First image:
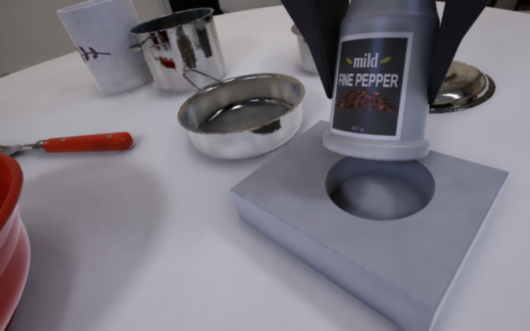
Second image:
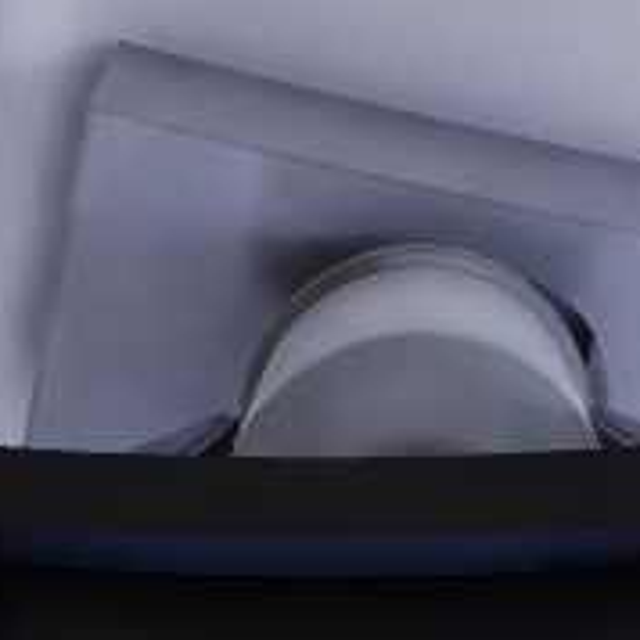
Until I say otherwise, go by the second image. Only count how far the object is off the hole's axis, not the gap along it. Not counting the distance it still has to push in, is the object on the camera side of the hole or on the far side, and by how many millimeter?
On the camera side, 7.8 mm.
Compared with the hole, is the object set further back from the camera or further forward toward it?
Further forward
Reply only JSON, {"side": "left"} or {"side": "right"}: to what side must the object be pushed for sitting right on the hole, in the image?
{"side": "right"}
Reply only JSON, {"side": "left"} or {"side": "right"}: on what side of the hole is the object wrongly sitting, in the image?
{"side": "left"}
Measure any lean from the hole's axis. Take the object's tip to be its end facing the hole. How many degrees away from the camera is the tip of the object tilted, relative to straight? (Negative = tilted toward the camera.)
24°
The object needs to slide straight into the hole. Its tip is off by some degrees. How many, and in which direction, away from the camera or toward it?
24 degrees, away from the camera.
